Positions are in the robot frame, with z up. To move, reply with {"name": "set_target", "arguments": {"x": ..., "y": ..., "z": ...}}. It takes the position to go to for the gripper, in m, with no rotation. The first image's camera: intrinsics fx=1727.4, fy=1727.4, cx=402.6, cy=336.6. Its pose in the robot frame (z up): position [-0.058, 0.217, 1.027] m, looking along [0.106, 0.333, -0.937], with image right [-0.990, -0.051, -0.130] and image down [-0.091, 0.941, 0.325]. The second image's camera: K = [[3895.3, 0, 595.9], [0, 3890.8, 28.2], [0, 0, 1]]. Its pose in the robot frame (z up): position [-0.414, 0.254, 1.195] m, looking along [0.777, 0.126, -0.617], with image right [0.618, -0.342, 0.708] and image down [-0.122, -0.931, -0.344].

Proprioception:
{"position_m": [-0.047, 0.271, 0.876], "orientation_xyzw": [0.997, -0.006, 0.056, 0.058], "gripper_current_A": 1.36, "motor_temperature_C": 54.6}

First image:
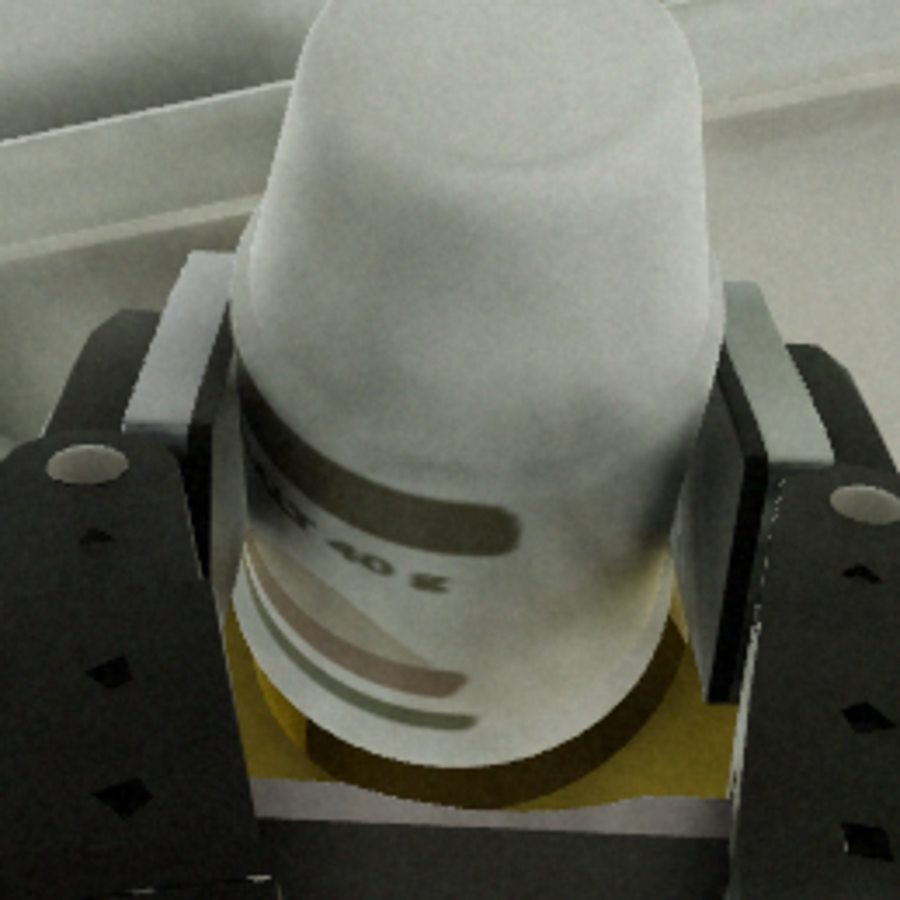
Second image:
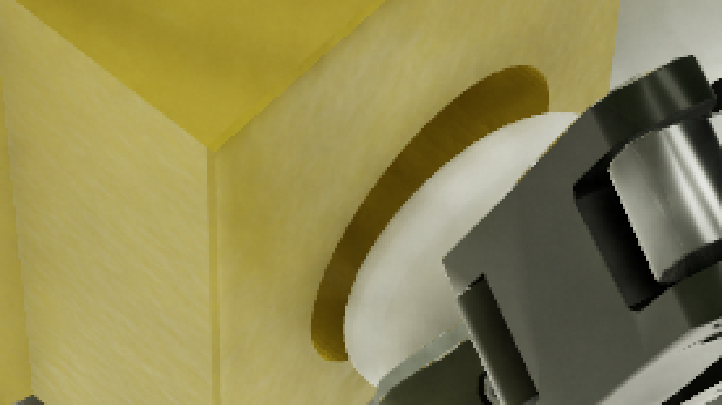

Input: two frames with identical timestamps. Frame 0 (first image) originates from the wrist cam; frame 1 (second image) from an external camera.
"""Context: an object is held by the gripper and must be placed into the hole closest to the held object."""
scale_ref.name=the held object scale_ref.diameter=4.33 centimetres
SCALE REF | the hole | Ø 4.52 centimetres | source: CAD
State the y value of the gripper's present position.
0.271
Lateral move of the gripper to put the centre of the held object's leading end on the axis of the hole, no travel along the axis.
{"name": "set_target", "arguments": {"x": -0.048, "y": 0.271, "z": 0.876}}
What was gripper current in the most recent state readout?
1.36 A
